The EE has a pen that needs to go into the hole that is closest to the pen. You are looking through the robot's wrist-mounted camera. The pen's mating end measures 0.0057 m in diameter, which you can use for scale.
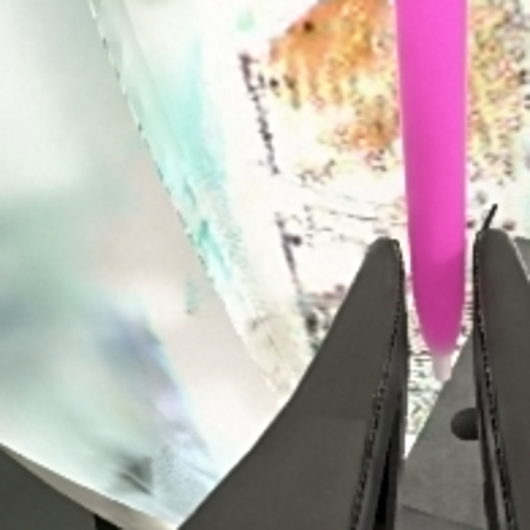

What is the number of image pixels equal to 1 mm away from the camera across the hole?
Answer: 4.8
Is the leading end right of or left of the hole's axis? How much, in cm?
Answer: left, 0.28 cm
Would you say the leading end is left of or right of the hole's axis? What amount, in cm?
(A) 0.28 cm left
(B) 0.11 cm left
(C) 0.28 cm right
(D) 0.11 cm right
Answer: A
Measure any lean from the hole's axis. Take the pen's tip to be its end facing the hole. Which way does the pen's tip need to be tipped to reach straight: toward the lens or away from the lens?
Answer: Toward the lens, by 7°.
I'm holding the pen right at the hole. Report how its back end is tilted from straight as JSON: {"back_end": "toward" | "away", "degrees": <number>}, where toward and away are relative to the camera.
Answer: {"back_end": "toward", "degrees": 7}
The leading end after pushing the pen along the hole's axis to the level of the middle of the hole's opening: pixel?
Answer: (452, 417)
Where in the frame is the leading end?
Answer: (442, 374)
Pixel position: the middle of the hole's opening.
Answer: (471, 424)
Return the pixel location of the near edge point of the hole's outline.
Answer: (475, 440)
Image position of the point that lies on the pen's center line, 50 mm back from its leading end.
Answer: (434, 139)
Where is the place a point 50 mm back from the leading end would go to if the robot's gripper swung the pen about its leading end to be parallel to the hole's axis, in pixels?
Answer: (386, 113)
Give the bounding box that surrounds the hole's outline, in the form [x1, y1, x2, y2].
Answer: [450, 407, 492, 441]
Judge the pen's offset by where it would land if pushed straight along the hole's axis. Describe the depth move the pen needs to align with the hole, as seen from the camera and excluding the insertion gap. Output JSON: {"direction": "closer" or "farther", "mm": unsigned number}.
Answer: {"direction": "closer", "mm": 2.1}
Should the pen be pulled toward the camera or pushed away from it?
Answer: pulled
